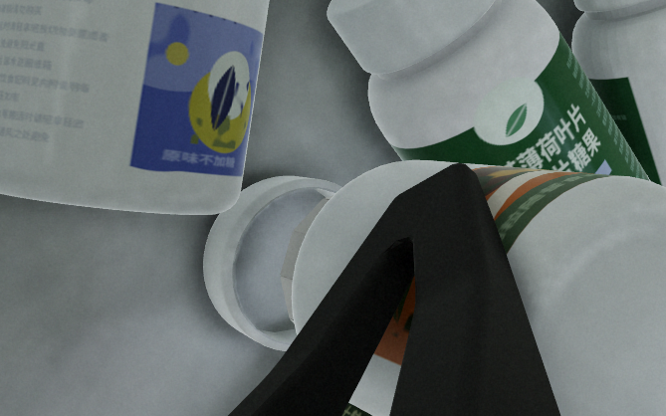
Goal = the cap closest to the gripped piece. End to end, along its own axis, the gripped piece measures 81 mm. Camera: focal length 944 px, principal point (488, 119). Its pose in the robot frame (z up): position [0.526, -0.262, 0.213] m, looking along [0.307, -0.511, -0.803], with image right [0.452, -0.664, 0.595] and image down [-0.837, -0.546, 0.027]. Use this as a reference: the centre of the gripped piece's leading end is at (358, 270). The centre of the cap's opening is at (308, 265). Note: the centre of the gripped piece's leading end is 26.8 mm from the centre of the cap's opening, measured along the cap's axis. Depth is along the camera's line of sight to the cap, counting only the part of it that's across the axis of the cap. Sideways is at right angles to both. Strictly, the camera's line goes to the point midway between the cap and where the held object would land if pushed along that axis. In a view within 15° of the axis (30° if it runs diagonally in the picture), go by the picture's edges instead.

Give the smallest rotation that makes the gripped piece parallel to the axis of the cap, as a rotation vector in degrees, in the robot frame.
[1, -1, 0]
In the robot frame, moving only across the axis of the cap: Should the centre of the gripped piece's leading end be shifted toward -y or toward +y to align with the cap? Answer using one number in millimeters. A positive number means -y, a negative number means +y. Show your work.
Move toward the bottom of the picture ≈ 2.5 mm, along [-0.98, -0.20, 0.00]
Move away from the viewer ≈ 2.9 mm, along [0.20, -0.98, 0.00]
y: 2.5 × -0.2 + 2.9 × -0.98 = -3.3 mm
=> 3.3
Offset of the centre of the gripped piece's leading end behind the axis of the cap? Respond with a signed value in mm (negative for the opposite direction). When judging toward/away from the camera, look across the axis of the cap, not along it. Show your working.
Leading end at (358, 270), cap at (308, 265)
Gap along the axis ≈ 26.8 mm
Pushed straight in, it lands at (301, 252)
Its miss has a component of 11.2 px toward the viewer
Scale that way ≈ 3.92 px/mm
Offset = 11.2 / 3.92 = 2.9 mm
=> -2.9
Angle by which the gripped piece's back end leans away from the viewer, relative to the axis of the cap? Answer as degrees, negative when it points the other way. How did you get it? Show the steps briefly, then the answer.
Leading end at (358, 270)
50 mm back along its center line: (504, 312)
If it were straight, that would be at (507, 318)
The difference has a component of 4.6 px toward the viewer
At about 4.76 px/mm, that's 4.6 / 4.76 = 1.0 mm
Its back end leans asin(1.0 / 50) = 1° that way, so its leading end points away from the viewer
=> -1
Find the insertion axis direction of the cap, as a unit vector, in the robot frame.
[0.00, 0.00, -1.00]
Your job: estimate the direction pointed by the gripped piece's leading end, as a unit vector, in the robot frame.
[-0.01, -0.02, -1.00]
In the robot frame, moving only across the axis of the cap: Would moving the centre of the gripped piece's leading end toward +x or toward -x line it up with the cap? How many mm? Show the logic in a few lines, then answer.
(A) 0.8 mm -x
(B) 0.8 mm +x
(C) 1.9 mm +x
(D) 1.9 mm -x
Move toward the bottom of the picture ≈ 2.5 mm, along [-0.98, -0.20, 0.00]
Move away from the viewer ≈ 2.9 mm, along [0.20, -0.98, 0.00]
x: 2.5 × -0.98 + 2.9 × 0.2 = -1.9 mm
=> D
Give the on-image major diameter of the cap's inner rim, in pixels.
158 px
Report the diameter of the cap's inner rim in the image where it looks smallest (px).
137 px
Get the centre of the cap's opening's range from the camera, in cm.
22.3 cm
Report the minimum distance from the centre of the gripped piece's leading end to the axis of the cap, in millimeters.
3.8 mm
